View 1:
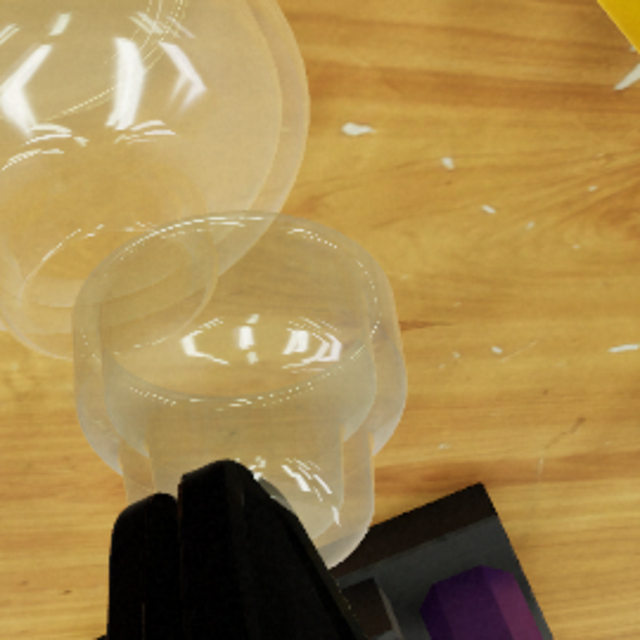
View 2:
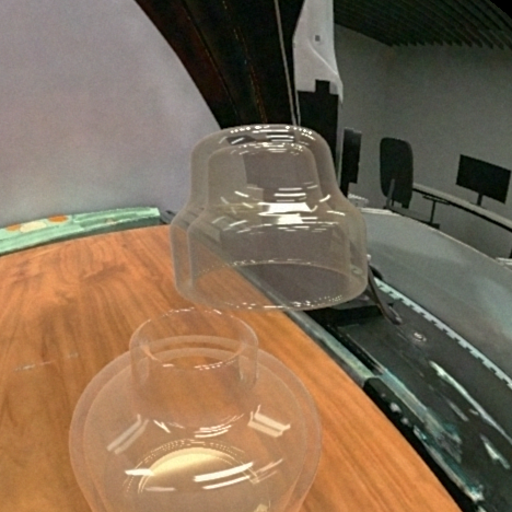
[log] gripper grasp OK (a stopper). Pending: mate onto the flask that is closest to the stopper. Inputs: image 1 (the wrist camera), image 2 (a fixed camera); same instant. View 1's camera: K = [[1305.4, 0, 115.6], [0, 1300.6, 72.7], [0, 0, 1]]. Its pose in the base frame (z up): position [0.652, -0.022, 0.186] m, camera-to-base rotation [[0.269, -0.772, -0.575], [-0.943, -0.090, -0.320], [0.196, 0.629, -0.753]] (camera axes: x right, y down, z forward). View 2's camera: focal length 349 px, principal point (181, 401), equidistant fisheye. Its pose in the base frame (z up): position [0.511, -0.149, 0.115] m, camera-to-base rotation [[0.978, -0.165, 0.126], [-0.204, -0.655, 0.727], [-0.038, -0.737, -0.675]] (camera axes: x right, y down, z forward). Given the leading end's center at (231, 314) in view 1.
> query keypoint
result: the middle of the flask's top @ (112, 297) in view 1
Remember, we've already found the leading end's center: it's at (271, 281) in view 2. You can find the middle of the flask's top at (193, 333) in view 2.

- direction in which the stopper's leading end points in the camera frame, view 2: [0.14, 0.82, 0.55]
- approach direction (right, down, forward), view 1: [-0.20, -0.63, 0.75]
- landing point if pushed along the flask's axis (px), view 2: (264, 343)
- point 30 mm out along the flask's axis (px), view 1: (161, 489)
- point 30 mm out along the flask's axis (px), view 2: (190, 206)
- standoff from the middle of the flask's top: 15 mm

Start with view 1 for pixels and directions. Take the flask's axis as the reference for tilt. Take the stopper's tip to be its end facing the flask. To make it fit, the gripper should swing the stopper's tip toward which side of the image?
Left

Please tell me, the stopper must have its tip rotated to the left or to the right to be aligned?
To the left.
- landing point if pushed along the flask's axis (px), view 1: (200, 223)
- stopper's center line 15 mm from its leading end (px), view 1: (242, 419)

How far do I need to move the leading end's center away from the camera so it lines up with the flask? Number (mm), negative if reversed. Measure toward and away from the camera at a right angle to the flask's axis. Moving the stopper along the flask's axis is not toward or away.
9

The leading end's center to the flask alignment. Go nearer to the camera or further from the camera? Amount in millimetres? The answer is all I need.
9 mm further

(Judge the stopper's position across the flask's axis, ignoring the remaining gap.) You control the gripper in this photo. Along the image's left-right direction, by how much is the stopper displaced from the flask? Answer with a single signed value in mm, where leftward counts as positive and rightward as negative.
-14 mm

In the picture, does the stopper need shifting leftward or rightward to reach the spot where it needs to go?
It needs shifting leftward.
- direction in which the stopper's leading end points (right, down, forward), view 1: [-0.01, -0.66, 0.75]
